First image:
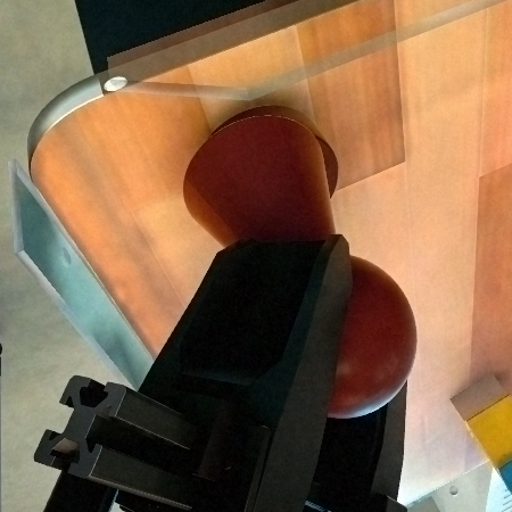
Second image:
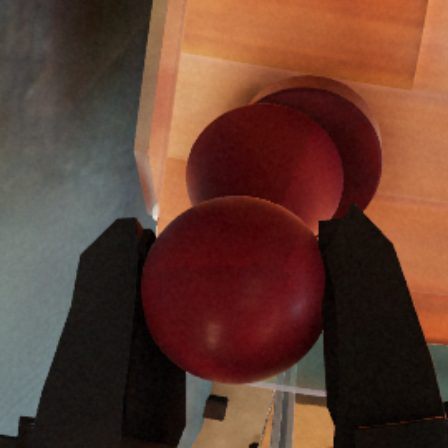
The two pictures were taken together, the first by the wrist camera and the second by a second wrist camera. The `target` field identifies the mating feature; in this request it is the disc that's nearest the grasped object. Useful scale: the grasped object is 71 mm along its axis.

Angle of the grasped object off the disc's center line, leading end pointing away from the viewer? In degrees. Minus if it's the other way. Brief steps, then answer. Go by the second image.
If it were straight, the grasped object would be seen about 20° from end-on
It's seen about 20° from end-on
Its tail end leans 20 - 20 = 0°
Answer: 0
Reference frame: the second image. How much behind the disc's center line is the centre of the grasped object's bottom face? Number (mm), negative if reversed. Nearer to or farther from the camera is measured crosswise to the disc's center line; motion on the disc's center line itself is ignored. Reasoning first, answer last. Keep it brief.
The second image: leading end at (264, 178), disc at (302, 167)
The first image: leading end at (254, 176), disc at (275, 192)
Let g be the gap along the axis, d the offset away from the second image's camera, and s the offset to the right in the second image
s ≈ -9.1 mm
In the second image it looks 2.8 mm out along the axis: 0.32 g + 0.94 d + 0.09 s = 2.8
In the first image it looks -6.4 mm out along the axis: 0.69 g - 0.07 d + 0.72 s = -6.4
Solving: g = 0.6 mm, d = 3.6 mm
Answer: 3.6
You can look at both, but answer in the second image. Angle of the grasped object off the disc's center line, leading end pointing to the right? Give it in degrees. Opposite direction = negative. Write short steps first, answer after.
Leading end at (264, 178)
50 mm back along its center line: (240, 276)
If it were straight, that would be at (244, 276)
The difference has a component of 3.4 px to the left
At about 5.92 px/mm, that's 3.4 / 5.92 = 0.6 mm
Its tail end leans asin(0.6 / 50) = 1° that way, so its leading end points to the right
Answer: 1
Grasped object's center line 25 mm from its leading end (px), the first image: (286, 237)
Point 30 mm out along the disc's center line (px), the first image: (317, 266)
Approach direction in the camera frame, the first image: [-0.37, -0.59, 0.71]
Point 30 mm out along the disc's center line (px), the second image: (301, 215)
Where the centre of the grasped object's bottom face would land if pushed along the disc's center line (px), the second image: (264, 178)
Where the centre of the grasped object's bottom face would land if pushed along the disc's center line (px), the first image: (253, 175)
